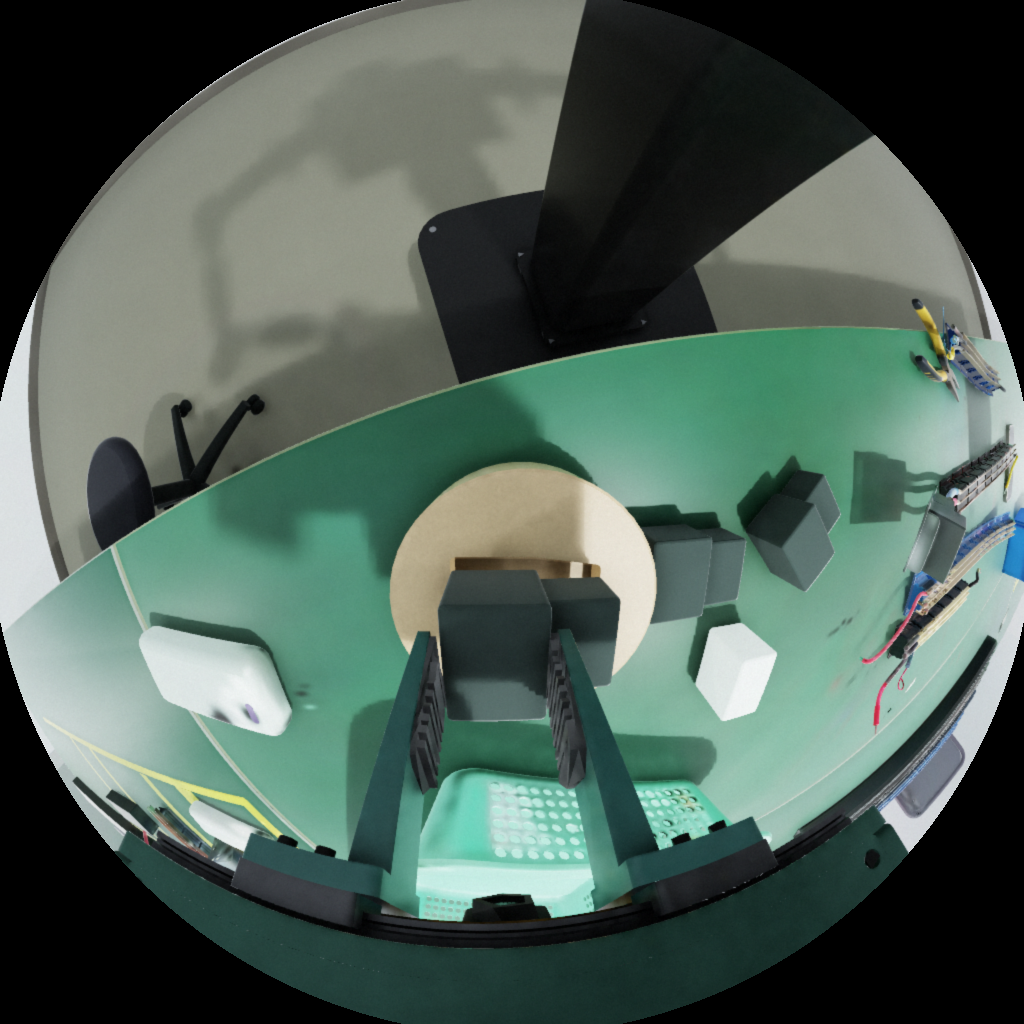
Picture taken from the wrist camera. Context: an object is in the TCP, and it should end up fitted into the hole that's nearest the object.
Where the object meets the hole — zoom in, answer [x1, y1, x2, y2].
[400, 500, 680, 780]
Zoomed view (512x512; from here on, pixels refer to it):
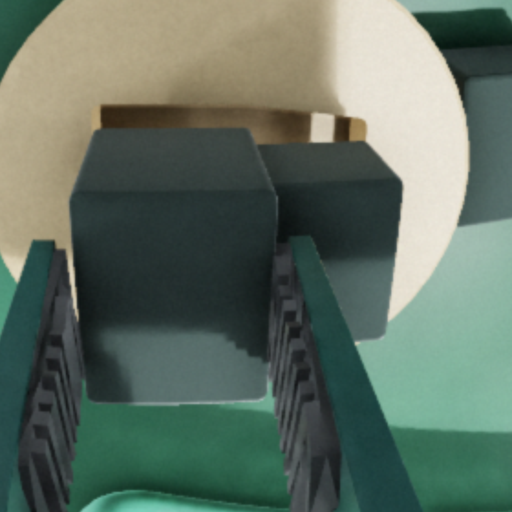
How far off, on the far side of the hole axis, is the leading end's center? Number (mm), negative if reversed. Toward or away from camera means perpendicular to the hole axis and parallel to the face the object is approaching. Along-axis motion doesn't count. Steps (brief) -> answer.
Leading end at (232, 220), hole at (230, 199)
Gap along the axis ≈ 11.0 mm
Pushed straight in, it lands at (229, 198)
Its miss has a component of 0.7 px closer to the camera
Scale that way ≈ 3.59 px/mm
Offset = 0.7 / 3.59 = 0.2 mm
So: -0.2
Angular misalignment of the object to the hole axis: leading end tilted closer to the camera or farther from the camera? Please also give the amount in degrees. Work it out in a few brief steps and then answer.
If it were straight, the object would be seen about 29° from end-on
It's seen about 26° from end-on
Its back end leans 29 - 26 = 3° closer to the camera, so its leading end points farther from the camera
So: farther, 3 deg
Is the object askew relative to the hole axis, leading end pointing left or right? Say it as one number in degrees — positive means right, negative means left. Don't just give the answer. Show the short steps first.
Leading end at (232, 220)
30 mm back along its center line: (246, 286)
If it were straight, that would be at (243, 295)
The difference has a component of 4.8 px right
At about 5.33 px/mm, that's 4.8 / 5.33 = 0.9 mm
Its back end leans asin(0.9 / 30) = 2° that way, so its leading end points left
So: -2
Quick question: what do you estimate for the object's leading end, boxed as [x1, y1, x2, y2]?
[92, 125, 367, 305]
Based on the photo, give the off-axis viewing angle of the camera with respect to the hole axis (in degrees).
28 deg
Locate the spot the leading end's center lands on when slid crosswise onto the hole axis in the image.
(234, 220)
